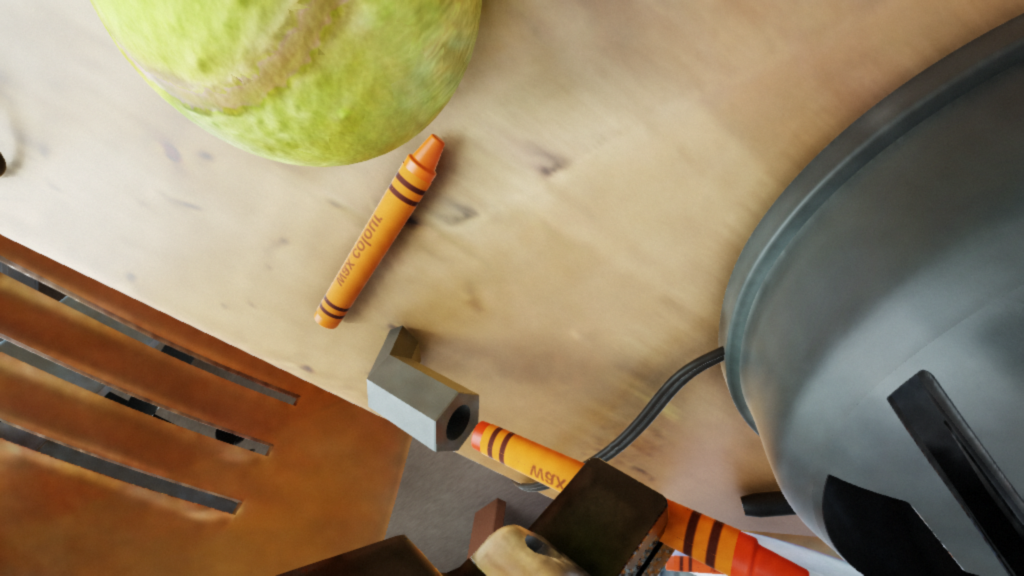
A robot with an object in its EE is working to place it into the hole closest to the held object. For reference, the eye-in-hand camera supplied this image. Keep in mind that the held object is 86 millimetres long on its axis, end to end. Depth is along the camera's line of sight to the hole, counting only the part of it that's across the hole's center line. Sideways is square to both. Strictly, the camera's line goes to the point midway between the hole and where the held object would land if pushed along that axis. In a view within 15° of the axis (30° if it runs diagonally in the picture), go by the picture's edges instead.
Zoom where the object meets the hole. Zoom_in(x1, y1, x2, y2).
zoom_in(410, 370, 590, 550)
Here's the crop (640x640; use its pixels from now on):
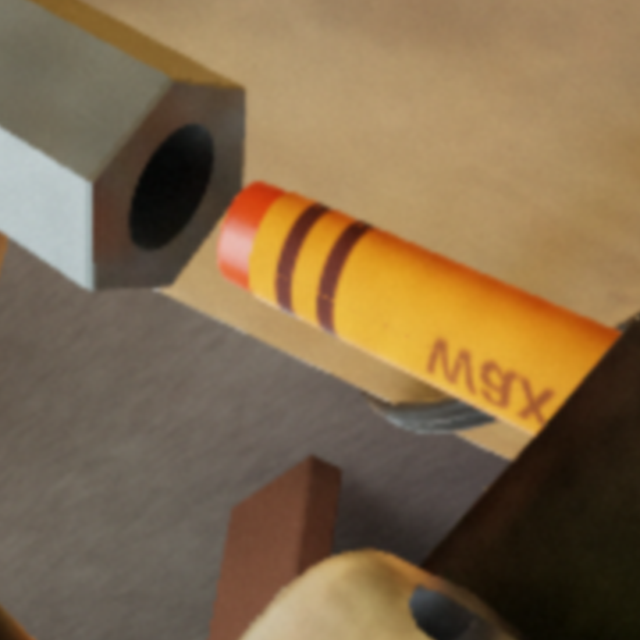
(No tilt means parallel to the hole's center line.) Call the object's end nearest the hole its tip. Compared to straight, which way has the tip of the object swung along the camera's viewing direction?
Away from the camera
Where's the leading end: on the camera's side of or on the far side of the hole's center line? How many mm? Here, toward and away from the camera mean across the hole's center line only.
Camera's side, 0.6 mm
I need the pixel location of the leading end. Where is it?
[241, 228]
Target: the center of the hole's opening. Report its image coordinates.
[172, 187]
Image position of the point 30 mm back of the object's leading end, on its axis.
[528, 361]
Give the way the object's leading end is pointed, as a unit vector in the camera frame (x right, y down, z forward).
[-0.75, -0.12, 0.64]
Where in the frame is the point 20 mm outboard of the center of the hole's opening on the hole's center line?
[345, 290]
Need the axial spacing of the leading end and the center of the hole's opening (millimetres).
8.7 mm
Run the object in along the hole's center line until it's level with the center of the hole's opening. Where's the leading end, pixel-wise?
[168, 185]
